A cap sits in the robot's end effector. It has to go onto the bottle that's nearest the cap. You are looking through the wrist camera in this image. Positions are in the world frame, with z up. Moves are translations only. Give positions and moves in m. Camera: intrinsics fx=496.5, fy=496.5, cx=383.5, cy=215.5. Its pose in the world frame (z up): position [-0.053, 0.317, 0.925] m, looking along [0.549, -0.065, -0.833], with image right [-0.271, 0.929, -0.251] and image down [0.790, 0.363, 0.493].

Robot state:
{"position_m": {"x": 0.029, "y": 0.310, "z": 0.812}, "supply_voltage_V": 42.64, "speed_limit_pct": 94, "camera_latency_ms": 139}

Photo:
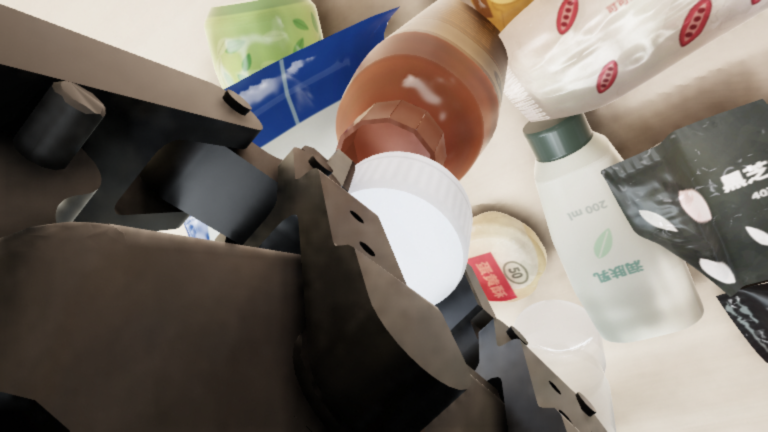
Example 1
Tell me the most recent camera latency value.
139 ms
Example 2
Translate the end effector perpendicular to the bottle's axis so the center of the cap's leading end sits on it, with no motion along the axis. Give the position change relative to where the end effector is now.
{"x": -0.002, "y": -0.010, "z": 0.000}
